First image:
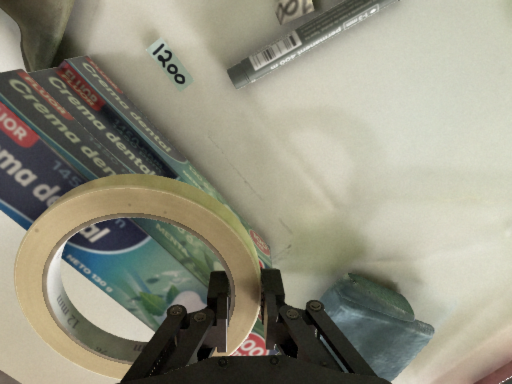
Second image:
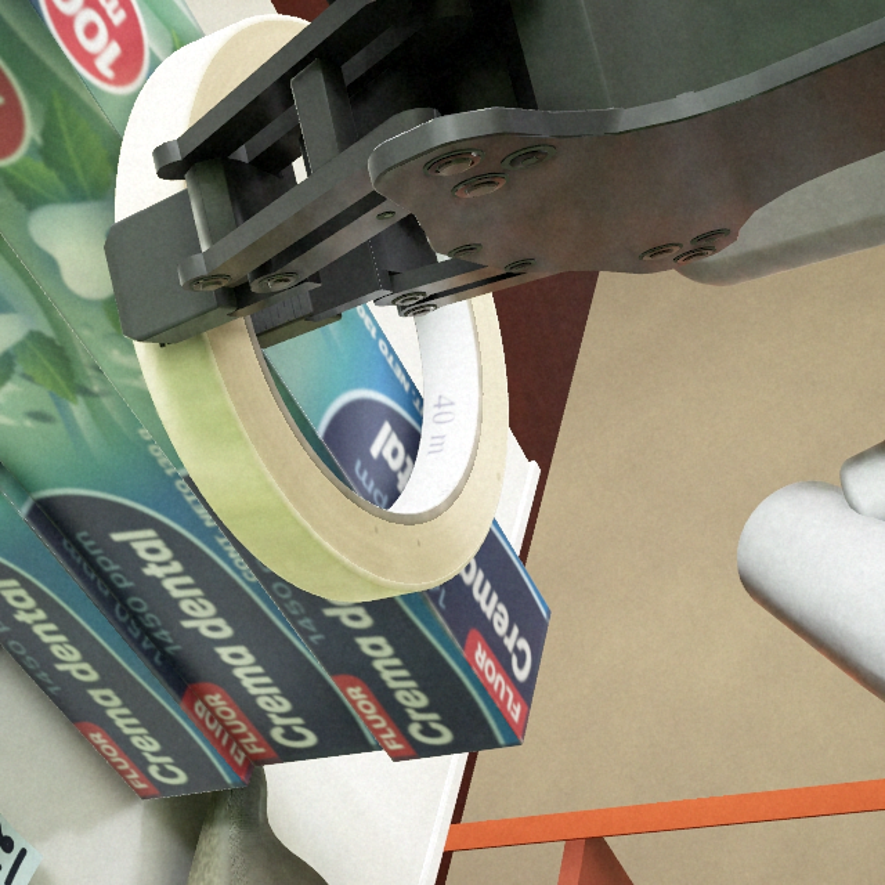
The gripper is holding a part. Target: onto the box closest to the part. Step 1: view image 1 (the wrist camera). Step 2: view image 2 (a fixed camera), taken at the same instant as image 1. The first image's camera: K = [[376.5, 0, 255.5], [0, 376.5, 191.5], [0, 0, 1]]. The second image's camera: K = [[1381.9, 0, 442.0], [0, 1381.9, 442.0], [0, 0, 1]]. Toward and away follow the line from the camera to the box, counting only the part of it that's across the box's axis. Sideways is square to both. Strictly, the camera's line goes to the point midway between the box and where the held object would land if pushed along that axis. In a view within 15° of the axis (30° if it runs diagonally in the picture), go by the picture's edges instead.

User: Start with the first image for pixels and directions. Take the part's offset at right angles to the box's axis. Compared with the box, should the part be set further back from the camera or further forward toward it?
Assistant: Further forward
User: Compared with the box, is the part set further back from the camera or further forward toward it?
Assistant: Further back
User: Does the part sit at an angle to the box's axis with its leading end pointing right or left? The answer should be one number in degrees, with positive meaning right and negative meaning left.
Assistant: -1
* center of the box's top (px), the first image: (123, 263)
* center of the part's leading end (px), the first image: (147, 278)
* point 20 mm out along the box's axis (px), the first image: (109, 291)
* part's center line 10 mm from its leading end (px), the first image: (142, 292)
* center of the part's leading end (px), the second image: (313, 319)
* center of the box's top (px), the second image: (343, 363)
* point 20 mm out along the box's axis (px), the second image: (434, 337)
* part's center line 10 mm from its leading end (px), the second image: (358, 304)
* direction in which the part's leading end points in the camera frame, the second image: [-0.86, 0.22, 0.46]
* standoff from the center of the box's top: 1.3 mm
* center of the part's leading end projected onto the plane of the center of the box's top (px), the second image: (307, 321)
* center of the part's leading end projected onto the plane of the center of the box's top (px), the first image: (148, 277)
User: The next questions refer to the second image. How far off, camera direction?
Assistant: 8.4 mm too close to the camera.
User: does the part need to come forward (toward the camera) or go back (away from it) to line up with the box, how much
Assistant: back, 8.4 mm
